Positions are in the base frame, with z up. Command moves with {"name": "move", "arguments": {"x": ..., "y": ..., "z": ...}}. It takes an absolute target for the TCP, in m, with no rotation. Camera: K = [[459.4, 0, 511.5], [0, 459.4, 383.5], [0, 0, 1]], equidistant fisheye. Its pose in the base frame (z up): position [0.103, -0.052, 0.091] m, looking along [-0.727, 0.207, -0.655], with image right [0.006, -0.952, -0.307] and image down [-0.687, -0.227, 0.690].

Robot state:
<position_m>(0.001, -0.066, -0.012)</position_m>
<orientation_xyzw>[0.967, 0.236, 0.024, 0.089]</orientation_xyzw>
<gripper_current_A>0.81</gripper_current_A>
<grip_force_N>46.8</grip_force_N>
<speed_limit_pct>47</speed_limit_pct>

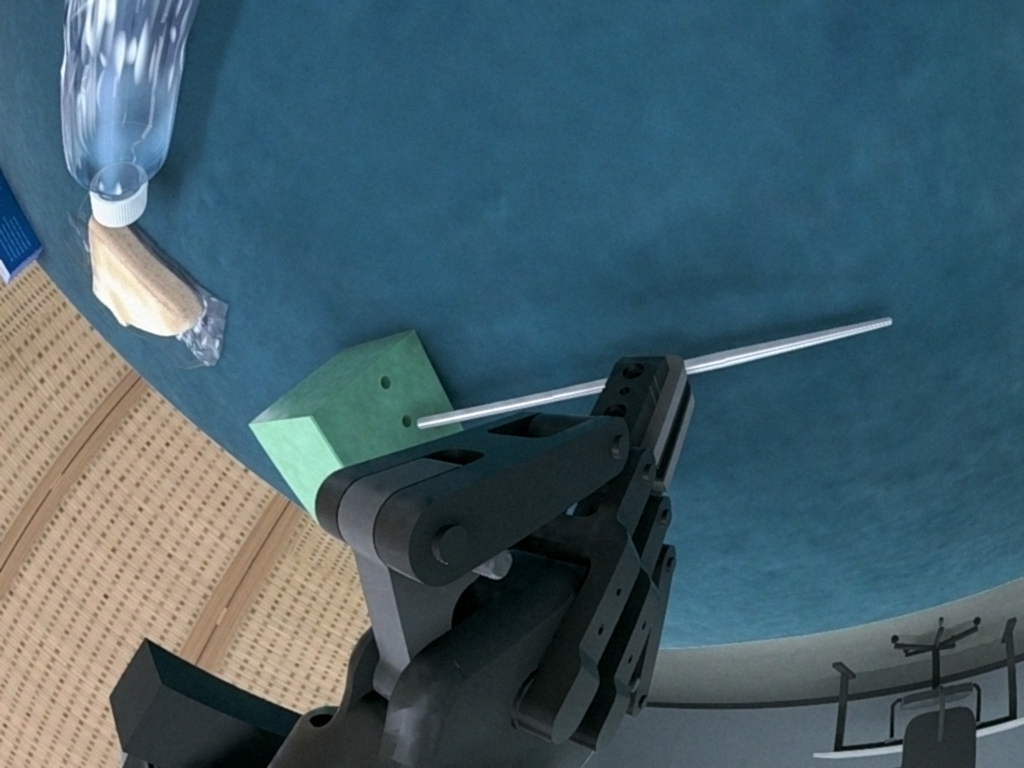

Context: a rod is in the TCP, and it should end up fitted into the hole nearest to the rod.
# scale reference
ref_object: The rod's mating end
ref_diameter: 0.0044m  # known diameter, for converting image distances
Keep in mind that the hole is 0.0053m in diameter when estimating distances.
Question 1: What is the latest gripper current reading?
0.81 A
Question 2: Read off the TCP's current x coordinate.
0.001 m
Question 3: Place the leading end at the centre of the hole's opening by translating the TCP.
{"name": "move", "arguments": {"x": -0.001, "y": -0.059, "z": -0.013}}
